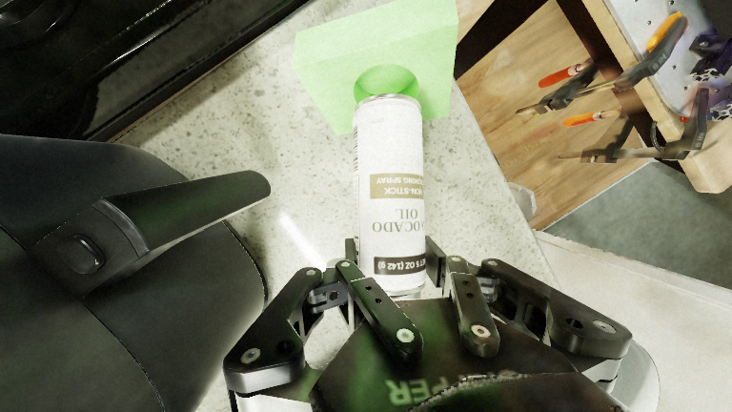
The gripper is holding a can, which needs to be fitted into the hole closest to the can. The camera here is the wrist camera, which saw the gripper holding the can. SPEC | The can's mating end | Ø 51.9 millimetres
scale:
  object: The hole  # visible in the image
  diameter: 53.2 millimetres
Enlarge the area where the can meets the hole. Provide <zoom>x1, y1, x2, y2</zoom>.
<zoom>210, 0, 600, 390</zoom>
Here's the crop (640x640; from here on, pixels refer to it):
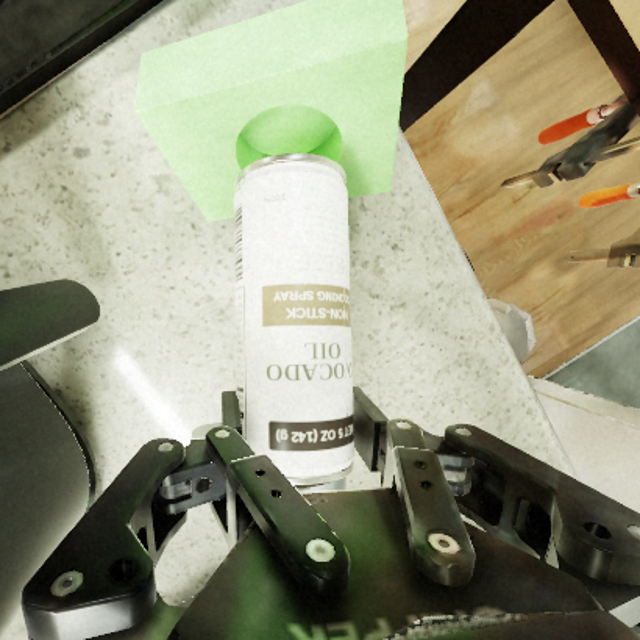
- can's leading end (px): [289, 183]
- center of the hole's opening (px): [288, 153]
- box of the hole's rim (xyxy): [235, 104, 342, 190]
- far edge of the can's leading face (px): [289, 205]
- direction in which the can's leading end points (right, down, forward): [-0.02, -1.00, 0.04]
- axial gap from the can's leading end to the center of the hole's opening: 2.3 cm
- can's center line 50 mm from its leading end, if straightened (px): [291, 280]
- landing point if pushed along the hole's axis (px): [288, 143]
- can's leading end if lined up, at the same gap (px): [288, 192]
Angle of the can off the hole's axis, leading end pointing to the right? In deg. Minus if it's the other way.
0
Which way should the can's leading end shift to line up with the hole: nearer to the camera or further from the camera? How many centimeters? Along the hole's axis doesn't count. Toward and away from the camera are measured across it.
further, 0.6 cm
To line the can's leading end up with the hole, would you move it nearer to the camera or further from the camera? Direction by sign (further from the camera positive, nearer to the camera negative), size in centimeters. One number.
0.6
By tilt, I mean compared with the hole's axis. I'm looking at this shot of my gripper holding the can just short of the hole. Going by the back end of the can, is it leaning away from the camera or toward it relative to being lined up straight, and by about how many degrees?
Away from the camera, 15°
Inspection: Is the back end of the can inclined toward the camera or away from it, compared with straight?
The back end is inclined 15° away from the camera.
